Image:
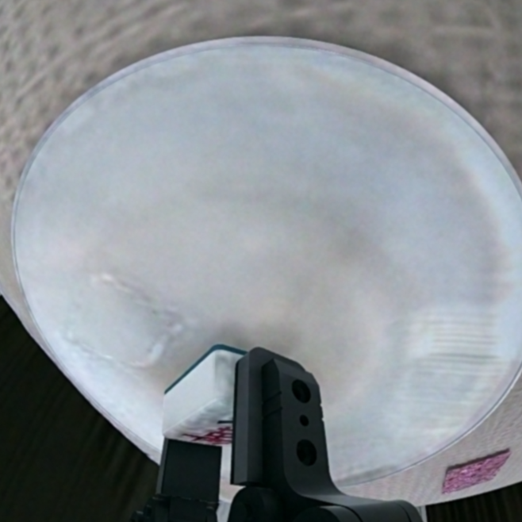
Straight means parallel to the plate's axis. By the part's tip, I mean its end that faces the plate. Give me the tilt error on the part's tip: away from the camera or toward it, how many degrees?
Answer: Toward the camera, 6°
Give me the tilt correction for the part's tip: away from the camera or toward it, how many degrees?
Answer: Away from the camera, 6°
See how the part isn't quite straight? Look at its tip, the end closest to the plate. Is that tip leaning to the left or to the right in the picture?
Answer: Left
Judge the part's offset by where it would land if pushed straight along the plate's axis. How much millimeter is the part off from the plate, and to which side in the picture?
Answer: 1.3 mm to the left
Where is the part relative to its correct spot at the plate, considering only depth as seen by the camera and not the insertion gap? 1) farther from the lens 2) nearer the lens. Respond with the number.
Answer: 1
